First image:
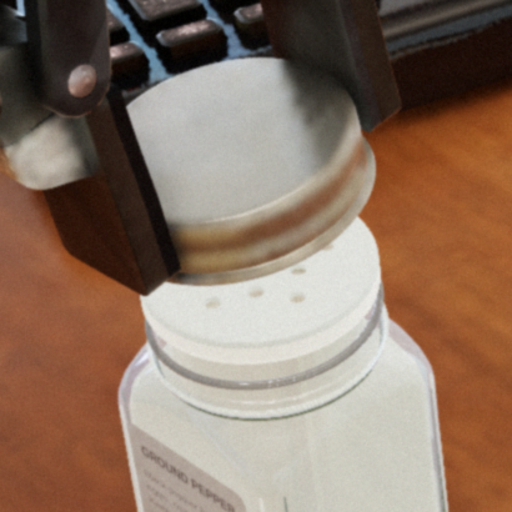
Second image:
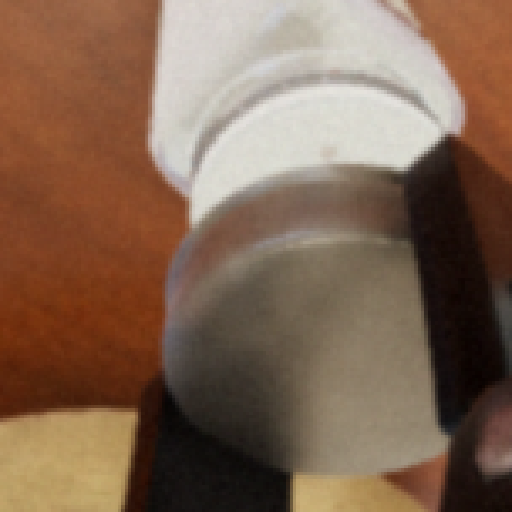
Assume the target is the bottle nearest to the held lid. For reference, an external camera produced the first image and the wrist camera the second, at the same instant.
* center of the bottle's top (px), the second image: [332, 224]
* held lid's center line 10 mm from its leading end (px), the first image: [224, 146]
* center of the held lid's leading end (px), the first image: [239, 195]

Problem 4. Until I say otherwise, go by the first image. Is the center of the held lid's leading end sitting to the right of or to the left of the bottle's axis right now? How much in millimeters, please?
1.3 mm left
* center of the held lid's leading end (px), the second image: [341, 307]
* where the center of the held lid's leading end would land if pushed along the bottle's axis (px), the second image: [325, 235]
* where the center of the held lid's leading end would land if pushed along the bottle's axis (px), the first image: [250, 269]
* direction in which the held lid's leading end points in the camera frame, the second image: [0.03, -0.55, 0.84]
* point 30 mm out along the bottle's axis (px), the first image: [236, 116]
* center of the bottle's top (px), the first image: [257, 262]

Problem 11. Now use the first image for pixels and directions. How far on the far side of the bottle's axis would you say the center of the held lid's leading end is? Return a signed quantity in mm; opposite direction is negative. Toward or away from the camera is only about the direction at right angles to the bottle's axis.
-1.6

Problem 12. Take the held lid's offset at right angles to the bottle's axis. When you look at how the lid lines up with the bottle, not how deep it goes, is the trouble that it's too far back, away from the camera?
No
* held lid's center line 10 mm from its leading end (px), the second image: [343, 364]

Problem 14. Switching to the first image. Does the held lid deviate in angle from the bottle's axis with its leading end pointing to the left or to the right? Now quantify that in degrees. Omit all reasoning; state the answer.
6.8 degrees right

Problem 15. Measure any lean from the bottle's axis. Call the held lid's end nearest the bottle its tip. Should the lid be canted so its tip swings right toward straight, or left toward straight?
Left
